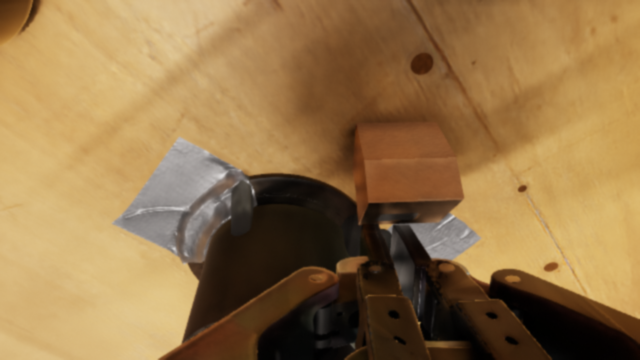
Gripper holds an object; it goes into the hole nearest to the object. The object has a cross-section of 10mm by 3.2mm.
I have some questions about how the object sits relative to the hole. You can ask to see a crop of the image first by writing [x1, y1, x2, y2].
[320, 160, 440, 280]
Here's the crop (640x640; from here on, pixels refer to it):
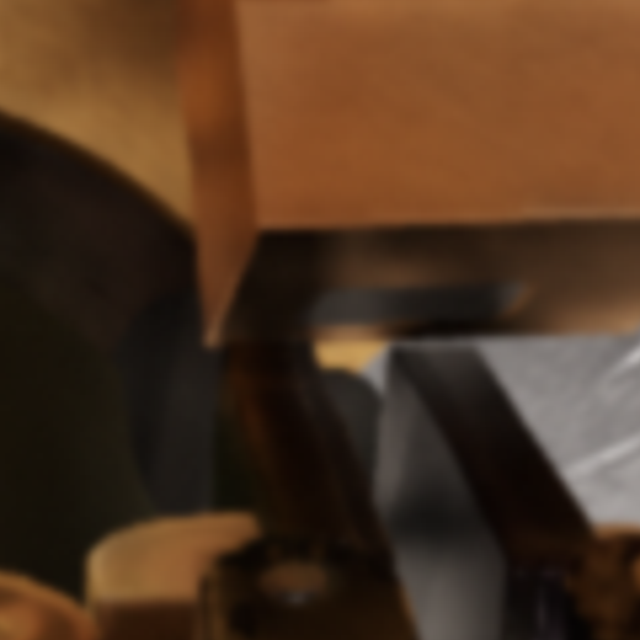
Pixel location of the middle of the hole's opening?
[414, 304]
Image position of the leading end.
[324, 369]
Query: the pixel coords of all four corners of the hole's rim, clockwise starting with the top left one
[323, 291], [530, 283], [500, 318], [304, 325]
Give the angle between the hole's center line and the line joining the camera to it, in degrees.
74°
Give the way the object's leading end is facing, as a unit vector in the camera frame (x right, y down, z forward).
[0.01, -0.93, 0.37]
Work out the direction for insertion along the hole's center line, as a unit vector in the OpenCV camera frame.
[-0.05, -0.92, 0.38]
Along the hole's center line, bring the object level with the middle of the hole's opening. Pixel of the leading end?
[322, 347]
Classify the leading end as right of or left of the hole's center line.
Left
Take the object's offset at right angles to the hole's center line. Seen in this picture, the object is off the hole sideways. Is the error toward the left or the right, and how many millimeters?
Toward the left, 8 mm
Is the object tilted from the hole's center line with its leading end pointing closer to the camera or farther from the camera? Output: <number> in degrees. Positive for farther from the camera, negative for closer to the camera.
0
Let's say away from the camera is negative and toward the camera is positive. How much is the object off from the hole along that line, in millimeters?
-10 mm
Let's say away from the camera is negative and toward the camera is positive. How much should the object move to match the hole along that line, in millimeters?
+10 mm
